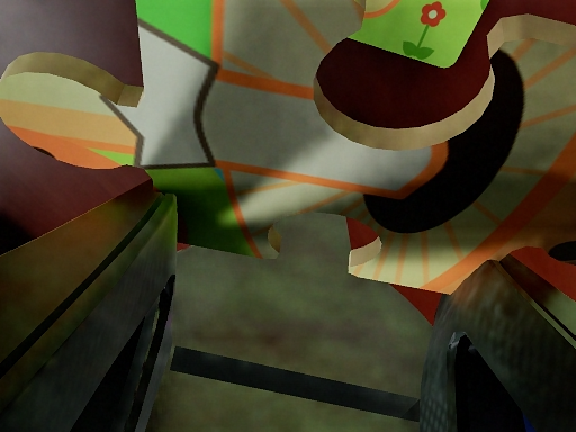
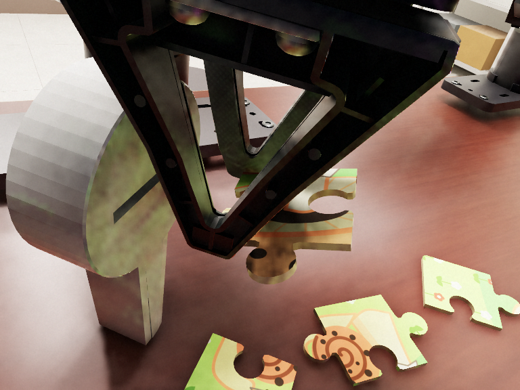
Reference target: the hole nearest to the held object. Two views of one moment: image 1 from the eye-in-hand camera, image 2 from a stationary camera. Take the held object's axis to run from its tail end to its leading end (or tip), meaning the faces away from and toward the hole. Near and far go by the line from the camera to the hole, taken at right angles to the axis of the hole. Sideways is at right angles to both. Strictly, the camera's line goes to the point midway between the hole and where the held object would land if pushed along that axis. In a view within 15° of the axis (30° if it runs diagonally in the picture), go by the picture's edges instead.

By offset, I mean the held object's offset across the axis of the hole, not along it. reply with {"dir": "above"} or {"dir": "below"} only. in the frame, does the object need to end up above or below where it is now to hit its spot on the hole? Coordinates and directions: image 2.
{"dir": "below"}
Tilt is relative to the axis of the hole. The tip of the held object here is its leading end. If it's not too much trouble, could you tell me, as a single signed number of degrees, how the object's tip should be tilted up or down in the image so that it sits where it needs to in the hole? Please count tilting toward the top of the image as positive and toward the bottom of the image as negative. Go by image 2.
+18°
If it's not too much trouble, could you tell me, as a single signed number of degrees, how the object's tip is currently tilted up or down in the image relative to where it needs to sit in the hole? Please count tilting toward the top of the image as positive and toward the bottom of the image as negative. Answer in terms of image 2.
-18°
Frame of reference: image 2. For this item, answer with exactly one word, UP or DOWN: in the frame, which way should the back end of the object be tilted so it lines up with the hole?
DOWN
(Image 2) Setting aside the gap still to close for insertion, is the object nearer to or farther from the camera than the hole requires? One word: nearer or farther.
farther
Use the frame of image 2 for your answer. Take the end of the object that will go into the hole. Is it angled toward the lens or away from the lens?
Away from the lens
